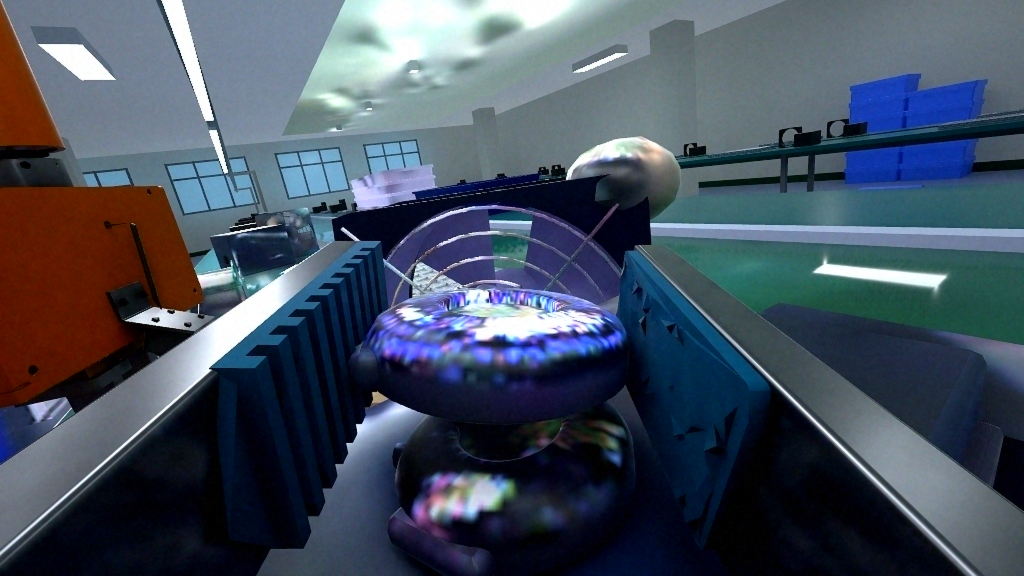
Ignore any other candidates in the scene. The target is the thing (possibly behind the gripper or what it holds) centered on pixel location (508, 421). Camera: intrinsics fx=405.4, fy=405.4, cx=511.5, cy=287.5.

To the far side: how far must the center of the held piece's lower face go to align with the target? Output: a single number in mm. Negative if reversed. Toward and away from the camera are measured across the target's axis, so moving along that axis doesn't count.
+0.4
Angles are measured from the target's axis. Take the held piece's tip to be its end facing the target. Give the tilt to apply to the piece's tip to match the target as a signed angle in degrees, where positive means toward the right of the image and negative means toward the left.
+11°
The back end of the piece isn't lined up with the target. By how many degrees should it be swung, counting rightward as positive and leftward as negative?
-11°
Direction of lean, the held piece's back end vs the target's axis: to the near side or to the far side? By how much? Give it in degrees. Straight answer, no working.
5 deg to the far side
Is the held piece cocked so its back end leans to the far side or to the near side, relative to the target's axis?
Far side
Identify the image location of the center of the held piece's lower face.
[499, 366]
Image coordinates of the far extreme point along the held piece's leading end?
[491, 331]
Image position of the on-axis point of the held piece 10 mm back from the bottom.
[499, 313]
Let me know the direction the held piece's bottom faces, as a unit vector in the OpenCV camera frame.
[-0.02, 0.98, 0.18]
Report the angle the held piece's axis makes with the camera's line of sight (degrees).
69
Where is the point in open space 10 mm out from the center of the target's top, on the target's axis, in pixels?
[500, 374]
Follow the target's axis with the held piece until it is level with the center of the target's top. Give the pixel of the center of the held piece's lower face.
[509, 422]
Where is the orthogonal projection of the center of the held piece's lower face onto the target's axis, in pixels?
[498, 365]
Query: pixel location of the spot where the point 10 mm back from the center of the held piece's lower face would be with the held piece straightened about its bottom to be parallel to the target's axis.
[489, 315]
